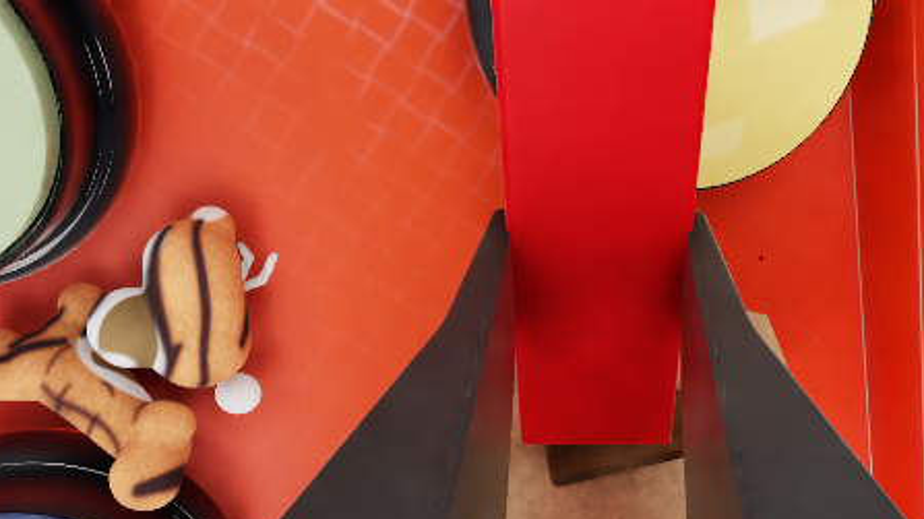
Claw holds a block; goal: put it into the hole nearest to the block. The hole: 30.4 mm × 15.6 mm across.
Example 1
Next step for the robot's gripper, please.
Tilt the block's back end 7° left and 9° to the near side, pivoting on its leading end. Twist it 11° counterclockwise, as seen from its back end. Move the block 4 mm right and 1 mm to the near side. Then guide it straight in.

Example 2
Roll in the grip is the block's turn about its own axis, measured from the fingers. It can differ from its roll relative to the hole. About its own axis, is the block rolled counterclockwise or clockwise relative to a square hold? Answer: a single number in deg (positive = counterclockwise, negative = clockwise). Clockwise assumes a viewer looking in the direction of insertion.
1
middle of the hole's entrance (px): (619, 436)
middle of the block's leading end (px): (595, 420)
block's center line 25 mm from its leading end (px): (597, 326)
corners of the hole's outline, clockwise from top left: (537, 421), (683, 388), (704, 452), (552, 488)
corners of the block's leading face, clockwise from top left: (523, 394), (666, 393), (671, 447), (520, 447)
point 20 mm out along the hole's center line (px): (612, 381)
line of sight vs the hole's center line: 31°
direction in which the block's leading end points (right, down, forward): [-0.02, 0.69, 0.72]

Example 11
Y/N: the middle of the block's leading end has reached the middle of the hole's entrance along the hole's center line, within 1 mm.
no
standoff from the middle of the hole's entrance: 6 mm
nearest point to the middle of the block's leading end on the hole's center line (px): (617, 422)
